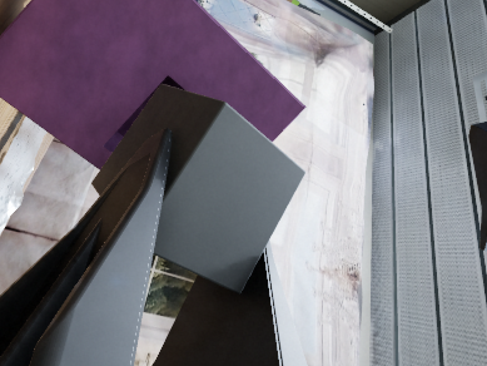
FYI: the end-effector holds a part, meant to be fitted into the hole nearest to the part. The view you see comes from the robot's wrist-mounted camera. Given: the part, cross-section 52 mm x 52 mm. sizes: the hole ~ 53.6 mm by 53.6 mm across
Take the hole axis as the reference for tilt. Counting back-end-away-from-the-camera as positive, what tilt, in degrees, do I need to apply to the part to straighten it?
4 degrees
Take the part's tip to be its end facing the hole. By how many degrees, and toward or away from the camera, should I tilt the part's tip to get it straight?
4 degrees, toward the camera.
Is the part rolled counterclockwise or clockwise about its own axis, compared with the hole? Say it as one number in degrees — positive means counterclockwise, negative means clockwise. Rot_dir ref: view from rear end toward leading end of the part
2
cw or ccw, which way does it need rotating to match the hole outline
cw
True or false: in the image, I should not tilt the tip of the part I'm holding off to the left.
True
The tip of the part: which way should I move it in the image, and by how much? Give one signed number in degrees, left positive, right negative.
-24°
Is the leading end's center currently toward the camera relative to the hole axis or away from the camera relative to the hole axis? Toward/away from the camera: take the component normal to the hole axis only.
toward
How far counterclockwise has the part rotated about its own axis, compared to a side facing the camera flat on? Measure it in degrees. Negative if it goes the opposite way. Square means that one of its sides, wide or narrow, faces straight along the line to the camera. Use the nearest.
1
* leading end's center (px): (169, 158)
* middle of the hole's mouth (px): (171, 140)
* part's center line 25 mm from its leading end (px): (195, 176)
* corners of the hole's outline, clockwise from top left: (168, 75), (237, 134), (175, 200), (102, 146)
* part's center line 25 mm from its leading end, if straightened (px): (171, 186)
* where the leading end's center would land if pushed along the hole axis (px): (167, 132)
